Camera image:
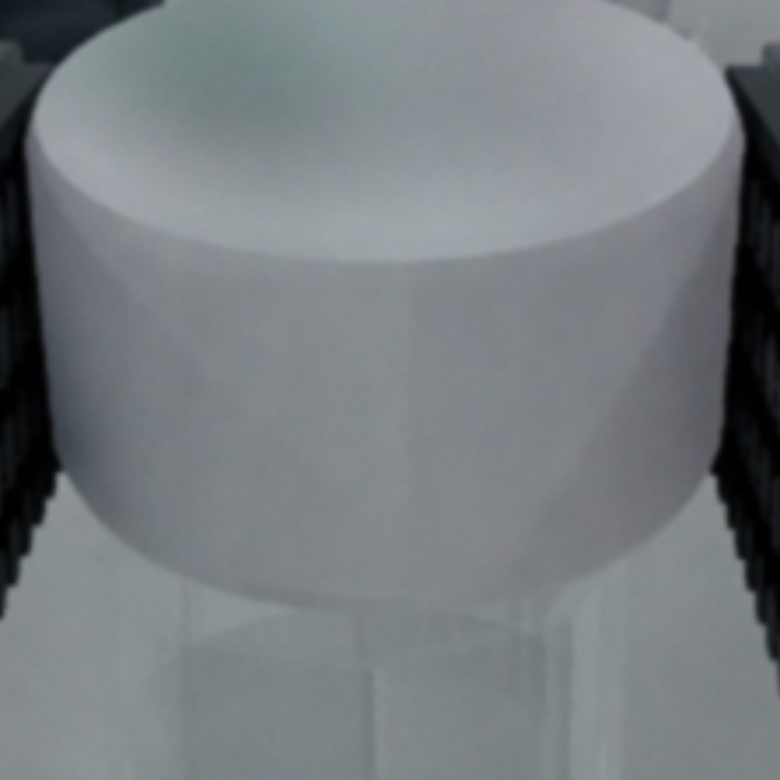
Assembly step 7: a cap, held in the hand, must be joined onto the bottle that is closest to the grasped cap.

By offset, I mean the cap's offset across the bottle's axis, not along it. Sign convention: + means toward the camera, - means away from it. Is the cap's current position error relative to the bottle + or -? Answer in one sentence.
The error is +.

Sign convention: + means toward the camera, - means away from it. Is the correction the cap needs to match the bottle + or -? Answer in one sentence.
The correction is -.

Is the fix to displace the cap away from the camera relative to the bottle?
Yes

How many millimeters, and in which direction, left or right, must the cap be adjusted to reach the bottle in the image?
1.6 mm, left

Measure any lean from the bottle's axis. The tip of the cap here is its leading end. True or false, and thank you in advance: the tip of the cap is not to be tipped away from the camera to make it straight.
True

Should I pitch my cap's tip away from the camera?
No.

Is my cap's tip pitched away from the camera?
Yes.
